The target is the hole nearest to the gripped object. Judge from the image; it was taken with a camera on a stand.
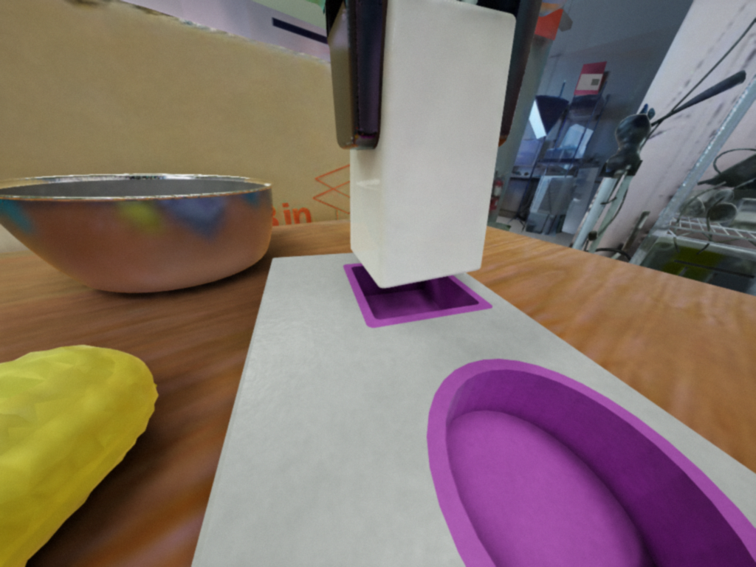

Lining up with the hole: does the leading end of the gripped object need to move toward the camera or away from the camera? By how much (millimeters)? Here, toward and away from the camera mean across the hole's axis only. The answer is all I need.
Toward, 1.9 mm
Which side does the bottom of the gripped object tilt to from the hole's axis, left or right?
Right
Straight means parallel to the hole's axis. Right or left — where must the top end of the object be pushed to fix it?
It must be pushed to the right.
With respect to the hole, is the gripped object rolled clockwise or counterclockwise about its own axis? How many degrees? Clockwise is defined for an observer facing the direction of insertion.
Counterclockwise, 3 degrees
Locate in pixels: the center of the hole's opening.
[408, 283]
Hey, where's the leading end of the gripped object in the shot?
[408, 258]
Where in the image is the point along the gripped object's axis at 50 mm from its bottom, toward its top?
[419, 72]
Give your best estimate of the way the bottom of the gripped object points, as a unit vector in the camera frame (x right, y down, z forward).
[0.01, 0.87, 0.49]
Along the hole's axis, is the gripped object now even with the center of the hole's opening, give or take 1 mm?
No
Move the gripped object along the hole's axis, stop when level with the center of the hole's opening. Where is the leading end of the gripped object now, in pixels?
[405, 280]
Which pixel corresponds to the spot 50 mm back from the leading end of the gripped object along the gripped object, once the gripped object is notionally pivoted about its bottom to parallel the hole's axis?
[431, 73]
